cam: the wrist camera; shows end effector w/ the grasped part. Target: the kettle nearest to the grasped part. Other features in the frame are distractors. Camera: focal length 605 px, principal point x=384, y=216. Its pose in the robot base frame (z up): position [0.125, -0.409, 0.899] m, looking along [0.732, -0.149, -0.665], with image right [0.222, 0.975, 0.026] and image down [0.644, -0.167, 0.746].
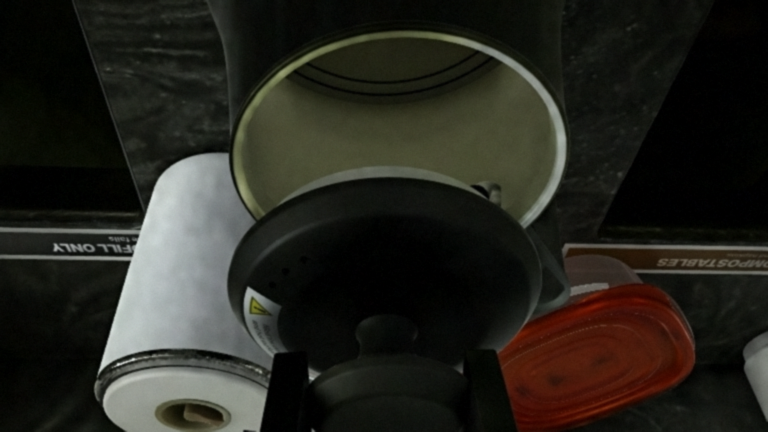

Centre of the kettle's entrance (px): x=399, y=176
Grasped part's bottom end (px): x=383, y=261
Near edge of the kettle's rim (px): x=395, y=37
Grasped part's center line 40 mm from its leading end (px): x=388, y=396
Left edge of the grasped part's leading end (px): x=257, y=267
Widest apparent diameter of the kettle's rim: 316 px
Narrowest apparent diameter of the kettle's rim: 230 px
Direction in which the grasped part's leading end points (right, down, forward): [-0.03, -0.71, 0.71]
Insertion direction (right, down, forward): [-0.03, -0.75, 0.67]
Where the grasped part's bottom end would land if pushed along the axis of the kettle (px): x=383, y=249
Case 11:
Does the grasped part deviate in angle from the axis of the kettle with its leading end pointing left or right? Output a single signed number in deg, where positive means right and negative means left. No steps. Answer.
0
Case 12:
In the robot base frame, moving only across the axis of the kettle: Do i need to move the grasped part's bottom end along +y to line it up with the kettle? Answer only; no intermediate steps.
Yes
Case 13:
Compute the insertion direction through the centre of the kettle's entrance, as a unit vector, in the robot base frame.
[0.00, 0.00, -1.00]
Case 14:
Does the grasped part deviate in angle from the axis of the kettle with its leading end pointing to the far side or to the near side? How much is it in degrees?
Far side, 3°
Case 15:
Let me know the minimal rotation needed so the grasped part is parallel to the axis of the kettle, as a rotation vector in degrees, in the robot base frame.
[1, 3, 0]
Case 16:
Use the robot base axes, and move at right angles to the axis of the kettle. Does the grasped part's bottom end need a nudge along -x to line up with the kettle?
Yes
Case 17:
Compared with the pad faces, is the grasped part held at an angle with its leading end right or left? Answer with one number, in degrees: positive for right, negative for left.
0
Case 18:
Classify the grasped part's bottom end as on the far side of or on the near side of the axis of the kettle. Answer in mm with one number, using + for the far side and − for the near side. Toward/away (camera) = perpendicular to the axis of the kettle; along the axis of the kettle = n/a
27.9
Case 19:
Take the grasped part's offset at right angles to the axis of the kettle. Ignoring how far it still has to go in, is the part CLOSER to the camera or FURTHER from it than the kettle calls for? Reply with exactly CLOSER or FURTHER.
FURTHER
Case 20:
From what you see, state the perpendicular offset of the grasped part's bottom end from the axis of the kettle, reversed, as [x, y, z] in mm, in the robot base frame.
[-26.5, 10.0, 0.0]
